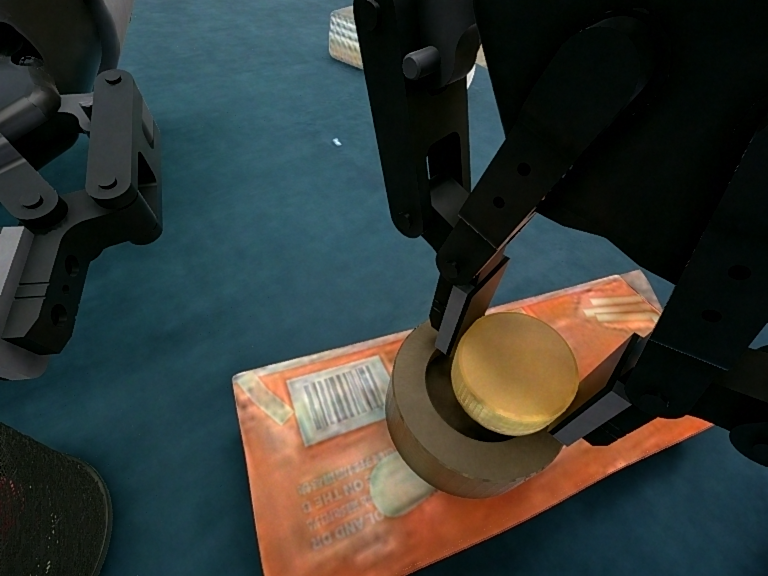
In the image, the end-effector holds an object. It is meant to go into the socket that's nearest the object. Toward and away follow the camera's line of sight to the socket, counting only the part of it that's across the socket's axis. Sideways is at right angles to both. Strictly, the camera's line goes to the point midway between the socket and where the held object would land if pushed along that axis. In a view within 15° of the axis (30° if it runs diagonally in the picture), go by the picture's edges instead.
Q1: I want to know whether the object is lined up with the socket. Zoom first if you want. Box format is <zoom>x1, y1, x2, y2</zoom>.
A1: <zoom>360, 290, 620, 550</zoom>
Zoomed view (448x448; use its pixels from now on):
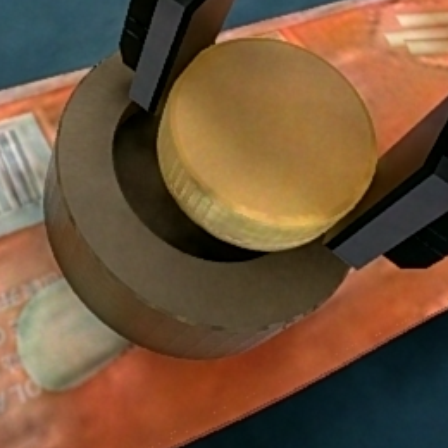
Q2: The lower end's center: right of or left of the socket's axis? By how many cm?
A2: 0.59 cm right
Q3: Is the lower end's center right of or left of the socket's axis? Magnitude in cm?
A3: 0.59 cm right
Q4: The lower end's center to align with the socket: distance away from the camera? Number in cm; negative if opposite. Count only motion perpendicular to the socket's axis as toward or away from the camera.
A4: -0.61
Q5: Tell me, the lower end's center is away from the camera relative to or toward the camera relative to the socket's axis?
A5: away
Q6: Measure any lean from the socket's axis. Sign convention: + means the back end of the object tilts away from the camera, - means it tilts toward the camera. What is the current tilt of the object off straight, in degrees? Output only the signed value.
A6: -9
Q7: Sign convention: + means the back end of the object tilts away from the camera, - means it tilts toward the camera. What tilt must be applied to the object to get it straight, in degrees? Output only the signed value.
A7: +9
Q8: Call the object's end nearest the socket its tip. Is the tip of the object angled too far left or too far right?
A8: Too far right
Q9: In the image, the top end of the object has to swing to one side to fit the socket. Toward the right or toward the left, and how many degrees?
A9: Toward the right, 2°
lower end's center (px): (250, 153)
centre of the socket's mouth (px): (208, 162)
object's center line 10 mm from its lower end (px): (262, 136)
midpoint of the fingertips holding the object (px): (265, 133)
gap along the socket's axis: 0.32 cm
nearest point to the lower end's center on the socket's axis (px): (212, 155)
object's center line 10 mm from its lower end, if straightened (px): (268, 131)
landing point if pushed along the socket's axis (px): (245, 160)
